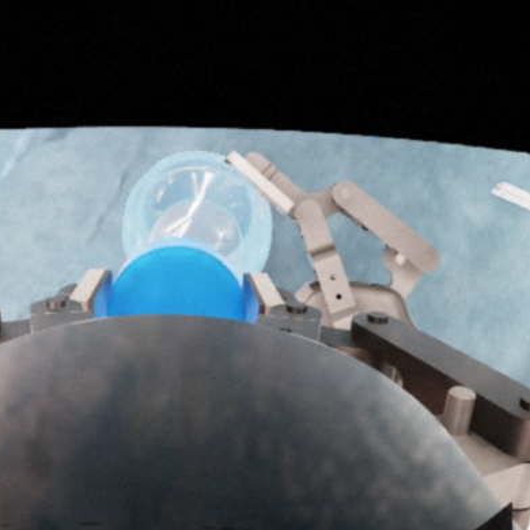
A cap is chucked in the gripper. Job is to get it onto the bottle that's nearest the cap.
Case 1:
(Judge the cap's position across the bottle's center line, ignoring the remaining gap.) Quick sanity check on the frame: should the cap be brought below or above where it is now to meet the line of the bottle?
Above

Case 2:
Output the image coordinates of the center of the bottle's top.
[195, 250]

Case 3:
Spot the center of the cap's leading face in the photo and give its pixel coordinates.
[177, 300]

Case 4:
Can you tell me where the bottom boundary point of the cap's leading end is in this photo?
[176, 362]

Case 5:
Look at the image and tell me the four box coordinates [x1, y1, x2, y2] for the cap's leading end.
[113, 237, 241, 361]

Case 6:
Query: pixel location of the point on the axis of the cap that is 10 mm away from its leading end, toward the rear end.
[176, 308]

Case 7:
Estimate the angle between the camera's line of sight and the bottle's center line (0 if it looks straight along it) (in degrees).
9°

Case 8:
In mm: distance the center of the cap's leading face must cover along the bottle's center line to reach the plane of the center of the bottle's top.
Hard to tell from nearly end-on: probably 10 to 32 mm. A look from the side would help.

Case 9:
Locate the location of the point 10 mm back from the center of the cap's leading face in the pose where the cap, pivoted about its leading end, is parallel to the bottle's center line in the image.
[176, 308]

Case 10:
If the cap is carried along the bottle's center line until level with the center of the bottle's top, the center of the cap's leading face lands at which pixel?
[179, 284]
